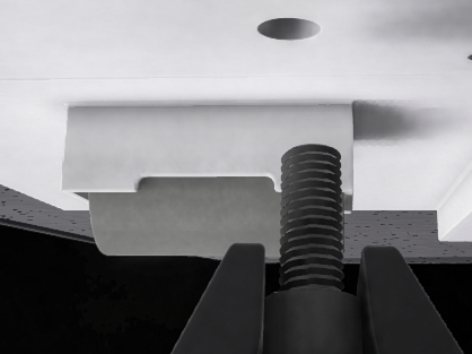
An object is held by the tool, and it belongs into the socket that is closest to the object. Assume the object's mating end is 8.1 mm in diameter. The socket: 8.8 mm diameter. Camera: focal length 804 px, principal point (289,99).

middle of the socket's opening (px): (289,30)
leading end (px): (311,156)
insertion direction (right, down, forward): [0.01, -0.96, 0.27]
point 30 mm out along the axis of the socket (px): (287,242)
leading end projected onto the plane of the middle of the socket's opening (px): (311,29)
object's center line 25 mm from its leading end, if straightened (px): (310,349)
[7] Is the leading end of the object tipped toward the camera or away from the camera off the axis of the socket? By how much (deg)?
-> away, 16 degrees
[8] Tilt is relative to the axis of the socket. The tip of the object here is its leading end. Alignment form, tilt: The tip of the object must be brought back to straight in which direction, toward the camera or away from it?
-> The tip must be brought back 16° toward the camera.
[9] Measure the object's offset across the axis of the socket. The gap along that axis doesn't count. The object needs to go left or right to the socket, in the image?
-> Left
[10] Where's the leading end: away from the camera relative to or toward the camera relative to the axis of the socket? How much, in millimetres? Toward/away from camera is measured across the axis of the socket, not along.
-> toward, 0.3 mm
